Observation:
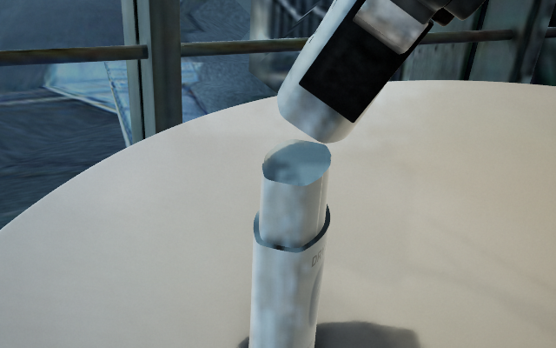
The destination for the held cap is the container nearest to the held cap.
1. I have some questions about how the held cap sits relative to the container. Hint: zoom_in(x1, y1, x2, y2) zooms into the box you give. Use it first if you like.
zoom_in(220, 30, 420, 230)
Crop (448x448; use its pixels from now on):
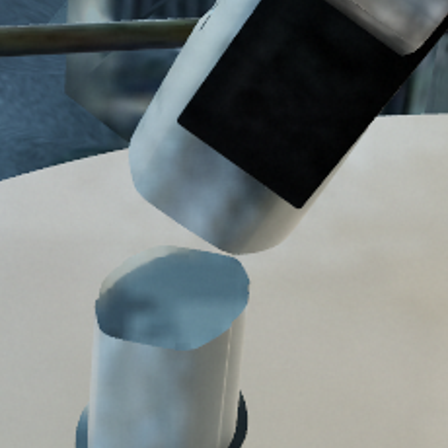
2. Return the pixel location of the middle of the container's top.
(174, 291)
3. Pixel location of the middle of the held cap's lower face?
(214, 179)
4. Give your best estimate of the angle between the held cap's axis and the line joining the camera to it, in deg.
68.5
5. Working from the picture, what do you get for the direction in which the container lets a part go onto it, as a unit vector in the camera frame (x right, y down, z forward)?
[-0.06, 0.88, 0.48]
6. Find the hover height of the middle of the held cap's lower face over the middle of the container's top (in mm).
20.9
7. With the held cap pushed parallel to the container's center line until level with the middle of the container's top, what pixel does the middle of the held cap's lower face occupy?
(203, 292)
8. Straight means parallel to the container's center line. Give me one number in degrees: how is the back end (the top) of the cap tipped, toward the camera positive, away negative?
+3.2°
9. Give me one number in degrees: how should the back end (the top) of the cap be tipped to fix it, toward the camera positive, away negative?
-3.2°
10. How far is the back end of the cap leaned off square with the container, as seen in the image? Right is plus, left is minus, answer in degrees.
25.8°
